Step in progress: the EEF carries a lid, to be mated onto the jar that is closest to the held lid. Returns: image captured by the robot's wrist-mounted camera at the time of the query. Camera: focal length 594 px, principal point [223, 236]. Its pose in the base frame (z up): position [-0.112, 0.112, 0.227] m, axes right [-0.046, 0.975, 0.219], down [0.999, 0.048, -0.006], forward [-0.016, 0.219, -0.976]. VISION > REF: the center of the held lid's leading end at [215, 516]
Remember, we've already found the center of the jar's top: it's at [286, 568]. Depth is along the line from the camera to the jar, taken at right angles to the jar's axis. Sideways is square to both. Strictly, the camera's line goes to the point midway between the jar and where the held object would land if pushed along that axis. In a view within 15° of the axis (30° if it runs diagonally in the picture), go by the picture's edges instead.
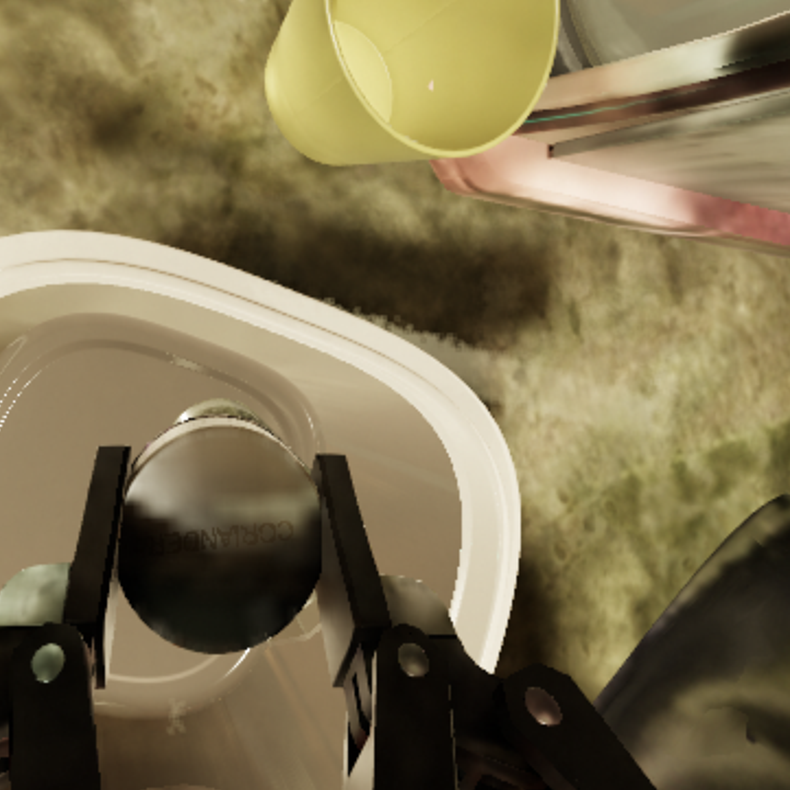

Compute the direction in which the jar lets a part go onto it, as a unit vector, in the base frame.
[0.00, 0.00, -1.00]
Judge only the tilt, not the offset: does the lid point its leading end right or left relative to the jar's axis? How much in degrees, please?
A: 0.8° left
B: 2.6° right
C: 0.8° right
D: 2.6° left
B
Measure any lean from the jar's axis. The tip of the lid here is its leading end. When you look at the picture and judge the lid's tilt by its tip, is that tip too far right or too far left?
The tip is too far right.
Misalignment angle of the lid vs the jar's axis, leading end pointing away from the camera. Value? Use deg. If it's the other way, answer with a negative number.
+12.2
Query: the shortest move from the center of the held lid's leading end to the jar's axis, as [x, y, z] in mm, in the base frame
[17.2, 20.1, 0.0]
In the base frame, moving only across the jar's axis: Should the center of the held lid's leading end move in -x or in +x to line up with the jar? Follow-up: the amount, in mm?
17.2 mm +x
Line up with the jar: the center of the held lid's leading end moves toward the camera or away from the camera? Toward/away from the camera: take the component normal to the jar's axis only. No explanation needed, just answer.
away
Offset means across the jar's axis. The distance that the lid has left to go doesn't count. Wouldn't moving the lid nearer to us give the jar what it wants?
No
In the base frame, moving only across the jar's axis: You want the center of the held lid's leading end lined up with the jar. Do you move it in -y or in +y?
+y
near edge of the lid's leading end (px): [169, 426]
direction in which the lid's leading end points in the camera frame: [-0.08, 0.17, 0.98]
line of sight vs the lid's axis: 15.7°
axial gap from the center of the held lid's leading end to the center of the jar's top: 7.6 mm
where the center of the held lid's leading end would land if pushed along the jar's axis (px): [209, 501]
